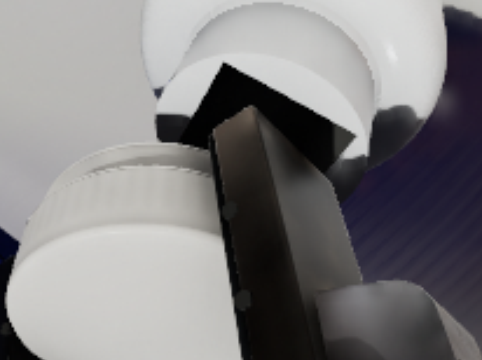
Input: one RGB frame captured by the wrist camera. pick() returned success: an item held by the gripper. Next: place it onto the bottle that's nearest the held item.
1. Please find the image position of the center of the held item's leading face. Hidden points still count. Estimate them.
[159, 237]
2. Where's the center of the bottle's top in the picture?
[258, 146]
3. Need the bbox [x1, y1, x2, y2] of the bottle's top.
[156, 52, 368, 221]
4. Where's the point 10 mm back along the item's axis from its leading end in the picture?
[155, 289]
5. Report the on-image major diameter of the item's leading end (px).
241
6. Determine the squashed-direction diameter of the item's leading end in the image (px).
165
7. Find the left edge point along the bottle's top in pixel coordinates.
[156, 105]
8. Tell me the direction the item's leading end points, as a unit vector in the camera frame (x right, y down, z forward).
[0.03, -0.61, 0.79]
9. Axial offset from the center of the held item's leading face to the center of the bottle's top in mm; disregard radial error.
11.6 mm
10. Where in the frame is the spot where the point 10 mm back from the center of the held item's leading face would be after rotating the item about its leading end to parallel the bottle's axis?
[135, 289]
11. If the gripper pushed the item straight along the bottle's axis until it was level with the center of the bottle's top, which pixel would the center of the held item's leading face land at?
[183, 184]
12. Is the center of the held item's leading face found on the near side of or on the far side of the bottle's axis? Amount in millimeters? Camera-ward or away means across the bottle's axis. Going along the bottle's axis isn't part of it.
14.0 mm to the far side
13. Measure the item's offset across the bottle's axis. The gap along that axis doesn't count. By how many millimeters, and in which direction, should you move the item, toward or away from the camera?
14.0 mm toward the camera
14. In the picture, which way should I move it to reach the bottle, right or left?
right
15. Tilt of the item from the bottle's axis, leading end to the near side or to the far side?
Far side
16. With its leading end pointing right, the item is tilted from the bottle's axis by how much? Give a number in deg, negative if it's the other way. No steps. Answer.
-15
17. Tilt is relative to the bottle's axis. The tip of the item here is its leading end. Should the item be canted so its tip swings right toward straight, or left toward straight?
Right
